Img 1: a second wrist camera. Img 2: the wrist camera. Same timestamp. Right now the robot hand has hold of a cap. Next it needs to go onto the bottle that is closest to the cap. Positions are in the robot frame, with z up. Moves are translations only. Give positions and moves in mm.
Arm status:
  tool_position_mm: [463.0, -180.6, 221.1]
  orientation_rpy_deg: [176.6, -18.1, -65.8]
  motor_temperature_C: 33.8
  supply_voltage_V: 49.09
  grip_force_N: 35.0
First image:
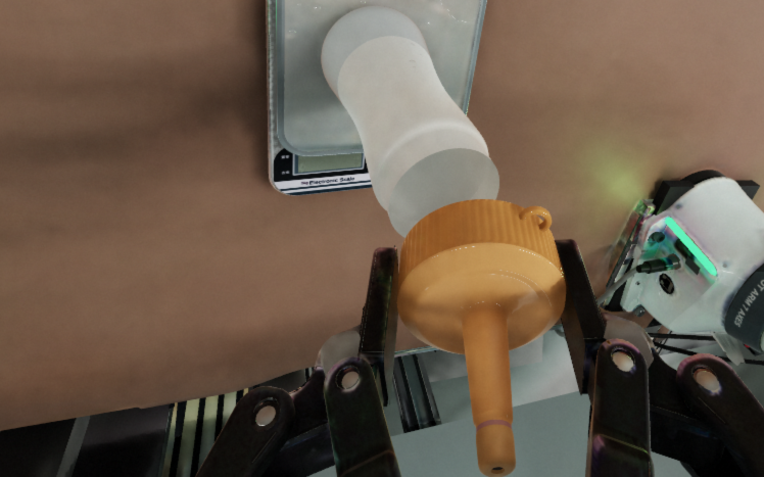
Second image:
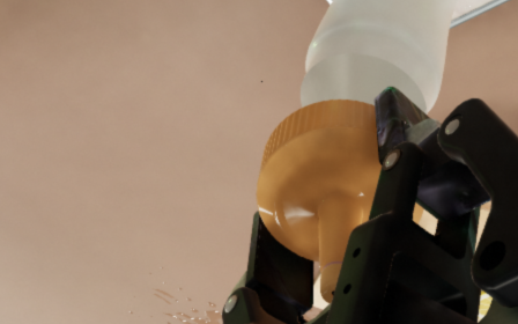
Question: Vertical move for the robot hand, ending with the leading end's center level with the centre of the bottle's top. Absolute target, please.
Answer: [463.0, -180.6, 175.7]

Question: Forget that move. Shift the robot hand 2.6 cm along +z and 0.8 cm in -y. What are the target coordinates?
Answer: [463.0, -188.6, 247.1]
